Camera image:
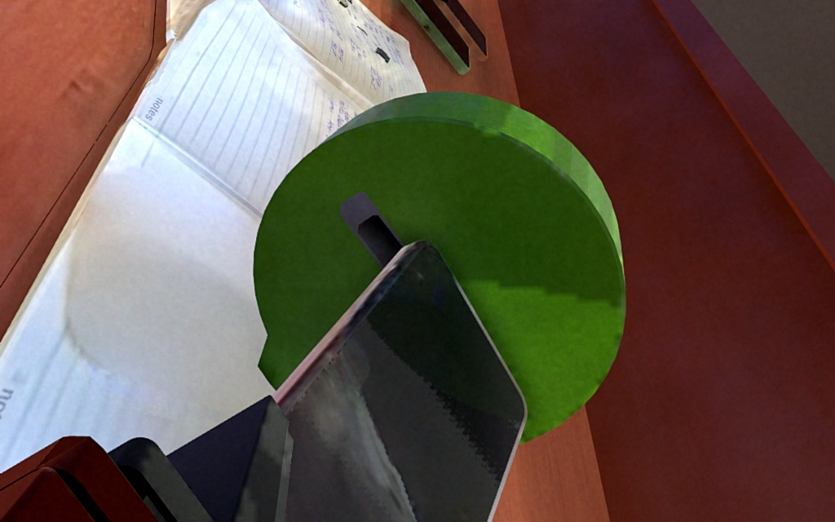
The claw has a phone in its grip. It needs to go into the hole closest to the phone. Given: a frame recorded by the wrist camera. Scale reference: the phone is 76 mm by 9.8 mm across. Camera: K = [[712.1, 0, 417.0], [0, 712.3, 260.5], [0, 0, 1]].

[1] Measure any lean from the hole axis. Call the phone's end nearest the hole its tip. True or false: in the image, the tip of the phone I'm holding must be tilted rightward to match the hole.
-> False
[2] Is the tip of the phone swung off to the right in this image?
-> Yes.
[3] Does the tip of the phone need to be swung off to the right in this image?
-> No.
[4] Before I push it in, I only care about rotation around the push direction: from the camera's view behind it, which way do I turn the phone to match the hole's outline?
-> Counterclockwise
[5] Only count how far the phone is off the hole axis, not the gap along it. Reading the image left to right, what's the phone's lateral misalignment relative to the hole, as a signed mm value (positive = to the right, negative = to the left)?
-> +16.7 mm
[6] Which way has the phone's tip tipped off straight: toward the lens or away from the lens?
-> Toward the lens, by 3°.
